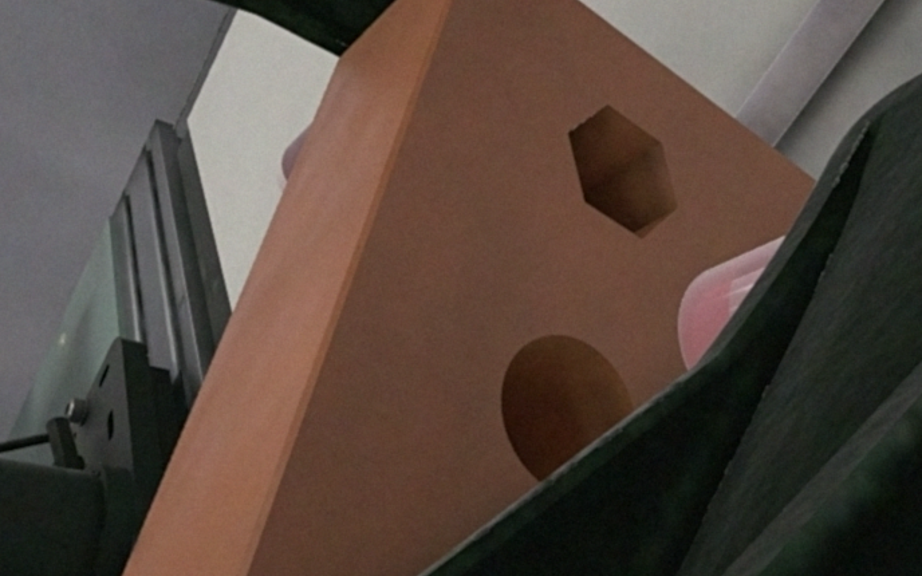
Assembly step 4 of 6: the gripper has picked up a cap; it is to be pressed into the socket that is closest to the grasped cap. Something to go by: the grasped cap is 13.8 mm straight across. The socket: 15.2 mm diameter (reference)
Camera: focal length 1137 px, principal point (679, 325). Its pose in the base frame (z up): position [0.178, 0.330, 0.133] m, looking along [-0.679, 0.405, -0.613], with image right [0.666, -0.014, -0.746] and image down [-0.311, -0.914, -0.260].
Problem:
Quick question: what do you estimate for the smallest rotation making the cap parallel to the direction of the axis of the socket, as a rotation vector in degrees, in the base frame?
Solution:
[0, 2, 3]
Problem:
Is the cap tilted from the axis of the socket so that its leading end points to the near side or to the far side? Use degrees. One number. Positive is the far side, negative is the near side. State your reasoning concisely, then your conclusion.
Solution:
If it were straight, the cap would be seen about 50° from end-on
It's seen about 46° from end-on
Its back end leans 50 - 46 = 4° to the near side, so its leading end points to the far side
Answer: 4
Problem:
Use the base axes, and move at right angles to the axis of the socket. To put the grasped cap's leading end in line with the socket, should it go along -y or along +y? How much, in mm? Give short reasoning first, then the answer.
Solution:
Move toward the bottom of the picture ≈ -0.1 mm, along [0.00, -0.86, -0.51]
Move to the far side ≈ -6.9 mm, along [0.00, 0.51, -0.86]
y: -0.1 × -0.86 + -6.9 × 0.51 = -3.4 mm
Answer: 3.4 mm -y
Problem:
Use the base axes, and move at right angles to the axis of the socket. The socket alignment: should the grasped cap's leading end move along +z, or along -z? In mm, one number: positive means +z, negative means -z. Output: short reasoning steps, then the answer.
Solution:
Move toward the bottom of the picture ≈ -0.1 mm, along [0.00, -0.86, -0.51]
Move to the far side ≈ -6.9 mm, along [0.00, 0.51, -0.86]
z: -0.1 × -0.51 + -6.9 × -0.86 = 6.0 mm
Answer: 6.0
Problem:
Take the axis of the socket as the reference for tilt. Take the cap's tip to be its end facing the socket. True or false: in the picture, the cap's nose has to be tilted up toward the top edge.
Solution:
False
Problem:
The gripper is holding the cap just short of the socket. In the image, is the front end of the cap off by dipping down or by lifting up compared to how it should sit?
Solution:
up
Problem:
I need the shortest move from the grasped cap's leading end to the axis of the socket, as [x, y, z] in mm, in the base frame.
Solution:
[0.0, -3.4, 6.0]
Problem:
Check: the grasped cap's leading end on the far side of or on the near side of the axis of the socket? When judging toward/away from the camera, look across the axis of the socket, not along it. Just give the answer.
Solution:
Far side
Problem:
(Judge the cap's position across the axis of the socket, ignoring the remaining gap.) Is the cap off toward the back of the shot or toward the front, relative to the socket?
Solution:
Toward the back
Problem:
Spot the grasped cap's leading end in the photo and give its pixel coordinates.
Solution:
(738, 344)
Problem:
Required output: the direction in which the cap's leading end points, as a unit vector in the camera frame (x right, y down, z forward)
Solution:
[-0.64, 0.27, 0.72]
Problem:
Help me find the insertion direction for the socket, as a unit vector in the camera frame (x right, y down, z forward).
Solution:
[-0.67, 0.31, 0.68]
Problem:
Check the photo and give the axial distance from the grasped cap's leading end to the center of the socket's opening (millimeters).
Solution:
15.6
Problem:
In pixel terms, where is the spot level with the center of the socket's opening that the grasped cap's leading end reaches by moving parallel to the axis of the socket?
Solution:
(623, 393)
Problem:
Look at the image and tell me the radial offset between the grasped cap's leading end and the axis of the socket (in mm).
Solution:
6.9
